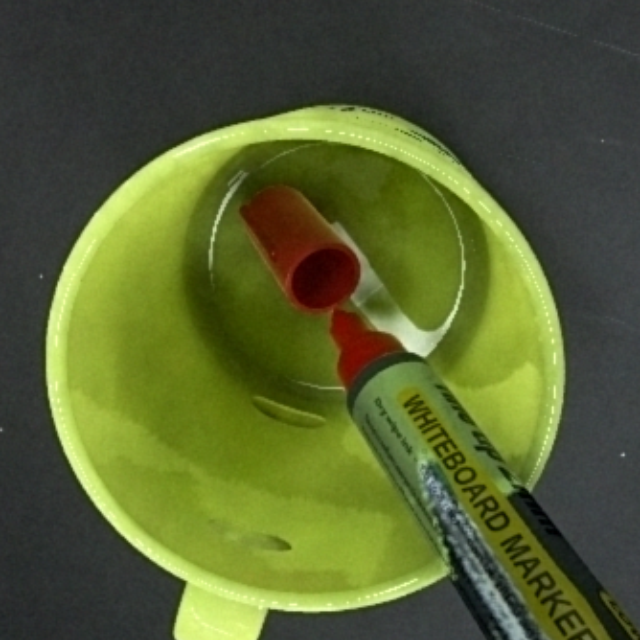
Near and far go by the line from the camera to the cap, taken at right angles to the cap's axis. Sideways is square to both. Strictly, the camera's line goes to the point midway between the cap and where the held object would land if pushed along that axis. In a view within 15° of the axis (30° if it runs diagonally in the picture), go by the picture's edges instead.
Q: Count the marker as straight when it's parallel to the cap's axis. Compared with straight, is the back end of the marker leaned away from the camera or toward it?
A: Away from the camera

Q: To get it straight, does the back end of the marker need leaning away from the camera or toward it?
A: Toward the camera

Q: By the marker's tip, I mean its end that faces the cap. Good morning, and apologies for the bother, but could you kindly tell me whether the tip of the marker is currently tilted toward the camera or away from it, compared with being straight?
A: Toward

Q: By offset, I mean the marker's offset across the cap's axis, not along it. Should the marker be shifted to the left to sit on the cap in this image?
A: No

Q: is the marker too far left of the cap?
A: yes
